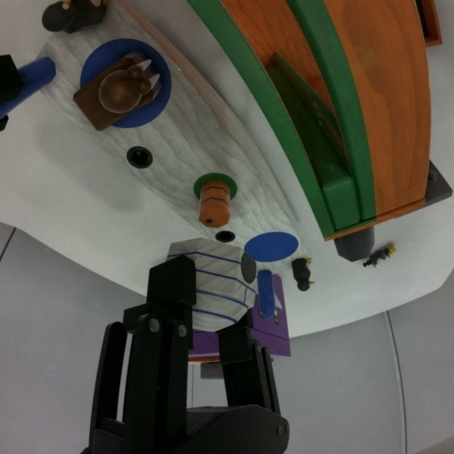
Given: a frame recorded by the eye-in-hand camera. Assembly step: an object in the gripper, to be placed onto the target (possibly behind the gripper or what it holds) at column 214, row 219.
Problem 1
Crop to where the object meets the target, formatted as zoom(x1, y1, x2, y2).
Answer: zoom(120, 170, 320, 370)
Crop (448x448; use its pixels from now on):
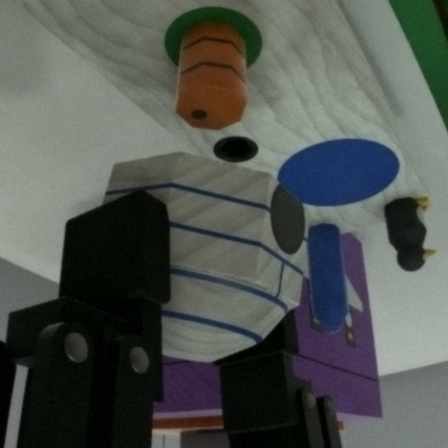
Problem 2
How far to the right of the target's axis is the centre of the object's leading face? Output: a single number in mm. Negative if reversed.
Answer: -0.3
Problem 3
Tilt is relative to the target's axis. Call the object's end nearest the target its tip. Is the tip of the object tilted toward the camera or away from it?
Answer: toward
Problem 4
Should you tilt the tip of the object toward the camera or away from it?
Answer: away
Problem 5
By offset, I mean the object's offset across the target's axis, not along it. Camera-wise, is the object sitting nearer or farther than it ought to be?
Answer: farther
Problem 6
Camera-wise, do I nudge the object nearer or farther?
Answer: nearer
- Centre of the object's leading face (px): [207, 202]
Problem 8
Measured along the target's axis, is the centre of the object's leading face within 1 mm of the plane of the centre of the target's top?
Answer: No
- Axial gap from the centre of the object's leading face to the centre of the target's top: 21.1 mm
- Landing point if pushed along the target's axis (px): [208, 120]
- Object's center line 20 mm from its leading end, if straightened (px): [205, 296]
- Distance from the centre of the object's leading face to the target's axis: 3.5 mm
